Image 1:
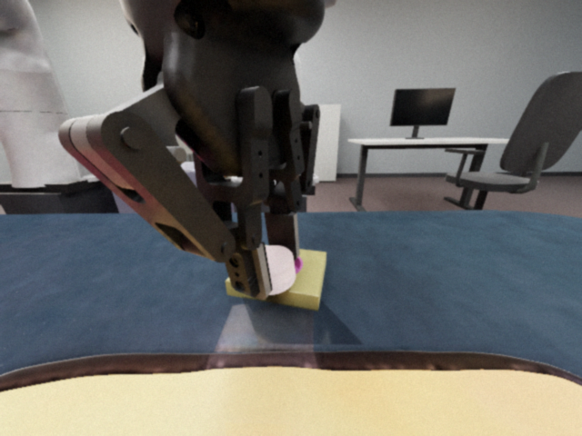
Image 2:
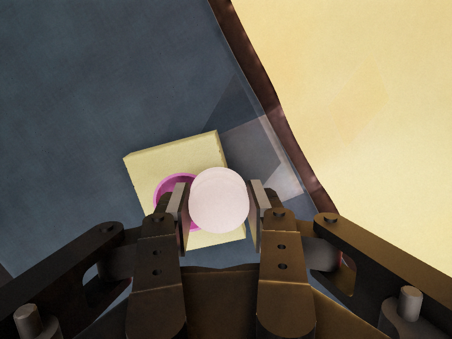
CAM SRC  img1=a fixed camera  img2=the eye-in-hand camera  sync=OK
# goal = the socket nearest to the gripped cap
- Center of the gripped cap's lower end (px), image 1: (272, 277)
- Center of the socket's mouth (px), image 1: (279, 263)
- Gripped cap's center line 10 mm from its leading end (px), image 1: (270, 266)
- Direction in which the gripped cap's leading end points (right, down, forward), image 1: [0.10, 0.89, 0.44]
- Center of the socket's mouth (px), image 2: (184, 203)
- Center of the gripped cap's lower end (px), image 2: (218, 193)
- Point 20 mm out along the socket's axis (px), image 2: (177, 219)
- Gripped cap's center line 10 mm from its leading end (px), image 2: (218, 201)
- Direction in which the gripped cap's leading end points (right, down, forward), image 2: [-0.04, -0.34, 0.94]
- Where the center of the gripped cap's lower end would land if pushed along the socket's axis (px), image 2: (219, 191)
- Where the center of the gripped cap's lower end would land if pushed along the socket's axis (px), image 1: (273, 281)
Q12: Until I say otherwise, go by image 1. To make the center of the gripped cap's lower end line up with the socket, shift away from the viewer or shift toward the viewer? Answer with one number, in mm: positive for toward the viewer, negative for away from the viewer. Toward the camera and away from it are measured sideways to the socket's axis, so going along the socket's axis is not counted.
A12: -21.0
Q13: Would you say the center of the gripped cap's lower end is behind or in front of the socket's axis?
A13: In front
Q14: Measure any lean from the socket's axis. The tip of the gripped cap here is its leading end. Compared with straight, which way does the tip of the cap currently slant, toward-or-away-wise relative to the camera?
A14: Away from the camera
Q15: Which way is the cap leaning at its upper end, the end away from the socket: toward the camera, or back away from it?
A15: Toward the camera
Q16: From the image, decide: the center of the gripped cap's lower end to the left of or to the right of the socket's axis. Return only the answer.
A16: Left
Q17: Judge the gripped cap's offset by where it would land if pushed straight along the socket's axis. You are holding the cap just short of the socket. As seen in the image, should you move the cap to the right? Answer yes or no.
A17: Yes
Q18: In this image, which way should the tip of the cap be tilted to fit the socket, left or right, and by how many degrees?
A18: Left, 5 degrees
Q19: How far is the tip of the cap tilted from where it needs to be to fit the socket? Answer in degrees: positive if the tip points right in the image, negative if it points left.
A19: +5°
